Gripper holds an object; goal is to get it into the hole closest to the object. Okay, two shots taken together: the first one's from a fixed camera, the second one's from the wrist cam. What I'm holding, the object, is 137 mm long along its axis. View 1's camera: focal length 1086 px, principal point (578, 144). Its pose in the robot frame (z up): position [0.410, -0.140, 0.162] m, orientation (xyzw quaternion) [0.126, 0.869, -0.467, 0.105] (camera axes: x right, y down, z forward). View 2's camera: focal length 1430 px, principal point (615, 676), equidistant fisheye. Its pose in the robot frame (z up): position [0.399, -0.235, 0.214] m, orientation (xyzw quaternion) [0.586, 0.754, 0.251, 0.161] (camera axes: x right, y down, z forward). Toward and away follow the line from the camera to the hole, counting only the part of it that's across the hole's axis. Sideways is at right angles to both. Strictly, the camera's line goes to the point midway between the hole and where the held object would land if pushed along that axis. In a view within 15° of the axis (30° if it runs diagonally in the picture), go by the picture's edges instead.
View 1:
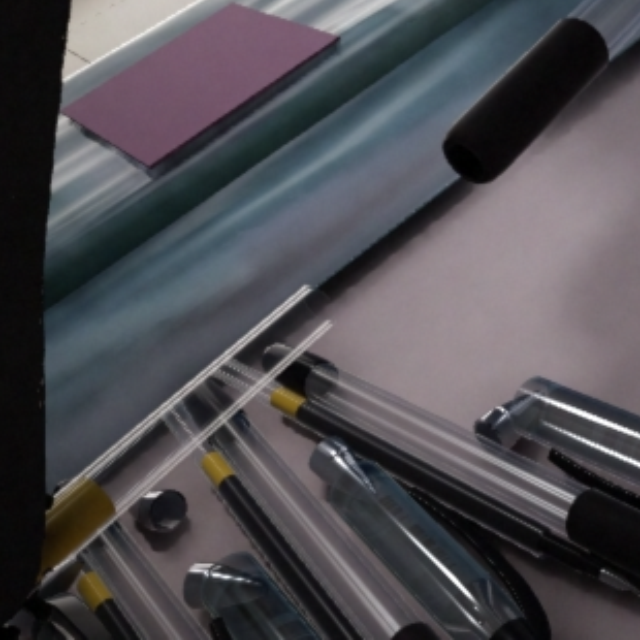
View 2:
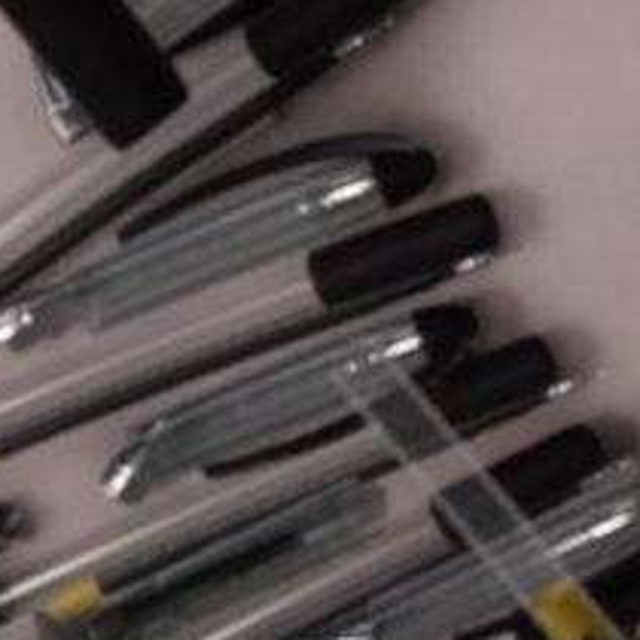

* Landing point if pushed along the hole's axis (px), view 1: (464, 145)
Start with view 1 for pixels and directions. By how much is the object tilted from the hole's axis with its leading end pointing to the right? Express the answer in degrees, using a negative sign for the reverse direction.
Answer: 6
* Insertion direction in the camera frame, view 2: [-0.54, -0.65, -0.54]
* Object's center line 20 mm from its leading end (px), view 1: (186, 419)
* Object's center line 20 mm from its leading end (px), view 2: (482, 513)
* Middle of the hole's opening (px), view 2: (155, 125)
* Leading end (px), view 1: (319, 304)
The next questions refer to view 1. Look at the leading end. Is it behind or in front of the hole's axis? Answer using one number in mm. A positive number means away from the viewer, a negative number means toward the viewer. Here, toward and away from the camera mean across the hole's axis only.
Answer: -2.8
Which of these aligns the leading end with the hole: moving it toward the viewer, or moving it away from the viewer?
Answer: Away
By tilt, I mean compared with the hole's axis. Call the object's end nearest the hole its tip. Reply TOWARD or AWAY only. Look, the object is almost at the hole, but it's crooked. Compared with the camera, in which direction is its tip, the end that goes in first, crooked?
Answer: AWAY
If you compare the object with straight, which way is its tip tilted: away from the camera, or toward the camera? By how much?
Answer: Away from the camera, 10 degrees
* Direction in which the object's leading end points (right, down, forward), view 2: [-0.60, -0.72, -0.36]
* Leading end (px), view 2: (352, 357)
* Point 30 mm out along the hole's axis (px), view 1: (317, 326)
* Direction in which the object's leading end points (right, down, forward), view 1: [0.53, -0.49, 0.69]
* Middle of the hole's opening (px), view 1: (466, 160)
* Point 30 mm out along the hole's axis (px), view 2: (351, 360)
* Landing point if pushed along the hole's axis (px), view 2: (159, 124)
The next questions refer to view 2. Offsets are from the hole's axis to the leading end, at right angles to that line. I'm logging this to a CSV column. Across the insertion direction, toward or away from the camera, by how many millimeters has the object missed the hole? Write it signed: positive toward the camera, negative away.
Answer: 3.2
